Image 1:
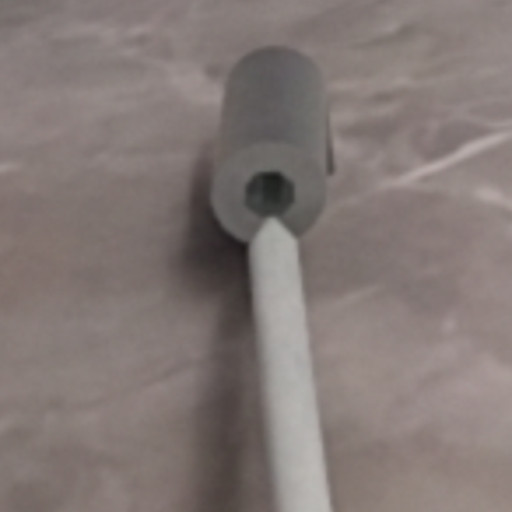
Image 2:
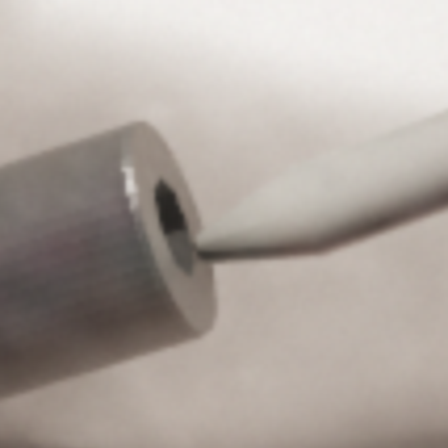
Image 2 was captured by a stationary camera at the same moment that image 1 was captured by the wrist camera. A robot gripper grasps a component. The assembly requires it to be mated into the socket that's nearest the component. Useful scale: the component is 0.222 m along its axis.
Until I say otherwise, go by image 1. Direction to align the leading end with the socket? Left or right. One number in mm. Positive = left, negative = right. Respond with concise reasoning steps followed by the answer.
Leading end at [270, 223], socket at [269, 194]
Gap along the axis ≈ 0.1 mm
Pushed straight in, it lands at [270, 223]
Its miss has a component of 3.0 px right
Scale that way ≈ 7.66 px/mm
Offset = 3.0 / 7.66 = 0.4 mm
Answer: 0.4
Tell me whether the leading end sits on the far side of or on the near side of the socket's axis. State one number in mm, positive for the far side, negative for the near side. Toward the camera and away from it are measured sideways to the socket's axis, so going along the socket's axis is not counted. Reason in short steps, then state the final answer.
Image 1: leading end at [270, 223], socket at [269, 194]
Image 2: leading end at [197, 251], socket at [174, 227]
Let g be the gap along the axis, d the offset away from image 1's camera, and s the offset to the right in image 1
s ≈ 0.4 mm
In image 1 it looks 3.8 mm out along the axis: 0.42 g + 0.91 d = 3.8
In image 2 it looks 1.0 mm out along the axis: 0.97 g + 0.21 d + 0.14 s = 1.0
Solving: g = 0.1 mm, d = 4.1 mm
Answer: 4.1
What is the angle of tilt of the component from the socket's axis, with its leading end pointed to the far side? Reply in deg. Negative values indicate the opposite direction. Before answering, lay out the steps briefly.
If it were straight, the component would be seen about 26° from end-on
It's seen about 27° from end-on
Its rear end leans 27 - 26 = 1° to the far side, so its leading end points to the near side
Answer: -1
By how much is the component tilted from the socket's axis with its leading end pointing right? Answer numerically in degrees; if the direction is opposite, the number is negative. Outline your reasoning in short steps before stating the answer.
Leading end at [270, 223]
50 mm back along its center line: [292, 434]
If it were straight, that would be at [263, 427]
The difference has a component of 28.4 px right
At about 9.33 px/mm, that's 28.4 / 9.33 = 3.0 mm
Its rear end leans asin(3.0 / 50) = 3° that way, so its leading end points left
Answer: -3
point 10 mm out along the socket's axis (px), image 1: [267, 227]
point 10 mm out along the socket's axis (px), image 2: [313, 183]
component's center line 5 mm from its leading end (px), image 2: [265, 226]
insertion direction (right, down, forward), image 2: [-0.93, 0.31, 0.18]
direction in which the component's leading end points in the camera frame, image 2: [-0.93, 0.35, 0.13]
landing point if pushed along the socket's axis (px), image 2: [196, 251]
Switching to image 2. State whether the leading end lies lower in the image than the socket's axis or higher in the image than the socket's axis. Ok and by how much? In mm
lower, 2.0 mm
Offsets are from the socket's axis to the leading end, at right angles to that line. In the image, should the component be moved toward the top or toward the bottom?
Top
